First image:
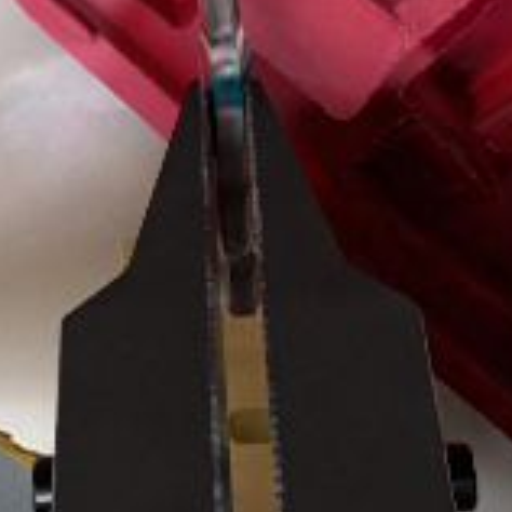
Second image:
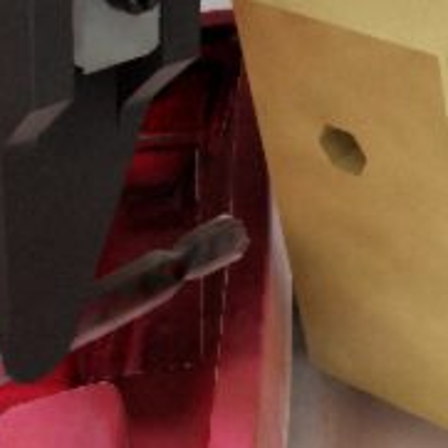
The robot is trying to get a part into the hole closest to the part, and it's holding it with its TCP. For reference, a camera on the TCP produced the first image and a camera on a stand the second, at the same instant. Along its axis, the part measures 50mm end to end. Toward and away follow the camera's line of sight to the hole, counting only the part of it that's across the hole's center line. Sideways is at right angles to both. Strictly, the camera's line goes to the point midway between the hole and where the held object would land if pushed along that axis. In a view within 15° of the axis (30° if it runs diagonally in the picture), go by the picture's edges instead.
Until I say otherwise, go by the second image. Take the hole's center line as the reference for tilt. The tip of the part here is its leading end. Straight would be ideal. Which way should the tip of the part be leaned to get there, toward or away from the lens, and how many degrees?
Toward the lens, 9°
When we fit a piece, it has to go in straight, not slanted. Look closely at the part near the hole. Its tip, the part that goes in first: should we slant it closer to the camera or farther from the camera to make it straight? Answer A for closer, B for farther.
A
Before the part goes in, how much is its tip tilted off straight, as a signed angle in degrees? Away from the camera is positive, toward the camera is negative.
+9°
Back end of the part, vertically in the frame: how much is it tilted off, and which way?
10°, up
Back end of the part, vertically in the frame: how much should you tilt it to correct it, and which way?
10°, down
